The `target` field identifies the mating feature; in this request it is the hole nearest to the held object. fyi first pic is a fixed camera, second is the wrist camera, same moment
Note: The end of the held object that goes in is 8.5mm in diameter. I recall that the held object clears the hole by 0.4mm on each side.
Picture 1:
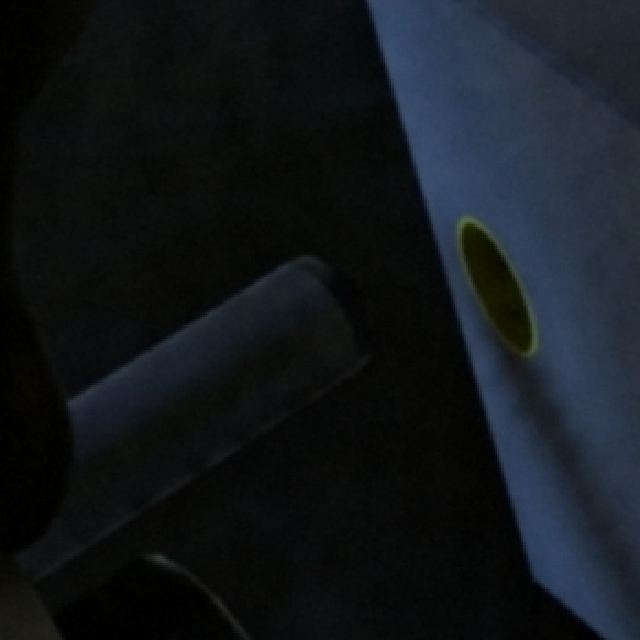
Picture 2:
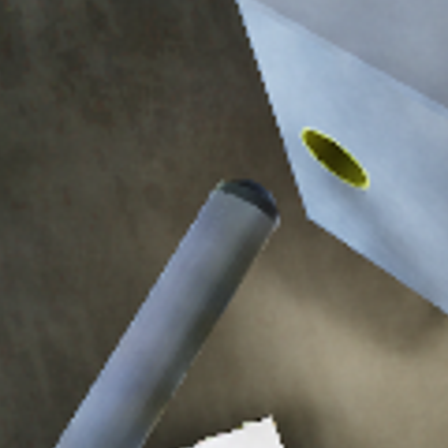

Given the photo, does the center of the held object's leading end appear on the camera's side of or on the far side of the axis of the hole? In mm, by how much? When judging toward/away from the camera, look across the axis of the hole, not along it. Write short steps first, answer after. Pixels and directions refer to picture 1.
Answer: Picture 1: leading end at [358, 294], hole at [496, 287]
Picture 2: leading end at [259, 185], hole at [334, 158]
Let g be the gap along the axis, d the offset away from picture 1's camera, and s the offset downward in picture 1
s ≈ -3.5 mm
In picture 1 it looks 8.4 mm out along the axis: 0.96 g + 0.3 d = 8.4
In picture 2 it looks -4.3 mm across the axis (right is positive): -0.59 d + 0.81 s = -4.3
Solving: g = 8.0 mm, d = 2.5 mm
Answer: far side, 2.5 mm
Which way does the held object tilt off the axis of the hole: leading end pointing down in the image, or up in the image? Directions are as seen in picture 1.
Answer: up
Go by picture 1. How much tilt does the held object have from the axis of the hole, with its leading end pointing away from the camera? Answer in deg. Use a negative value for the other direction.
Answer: 10
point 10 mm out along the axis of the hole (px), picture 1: [365, 350]
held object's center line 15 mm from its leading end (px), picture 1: [183, 406]
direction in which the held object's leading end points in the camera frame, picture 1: [0.74, -0.49, 0.47]
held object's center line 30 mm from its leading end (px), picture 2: [126, 401]
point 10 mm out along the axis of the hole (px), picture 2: [275, 221]
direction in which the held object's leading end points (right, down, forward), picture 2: [0.53, -0.85, 0.05]
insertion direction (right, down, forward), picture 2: [0.68, -0.73, -0.05]
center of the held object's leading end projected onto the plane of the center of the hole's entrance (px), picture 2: [306, 134]
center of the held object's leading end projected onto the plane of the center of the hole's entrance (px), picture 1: [463, 244]
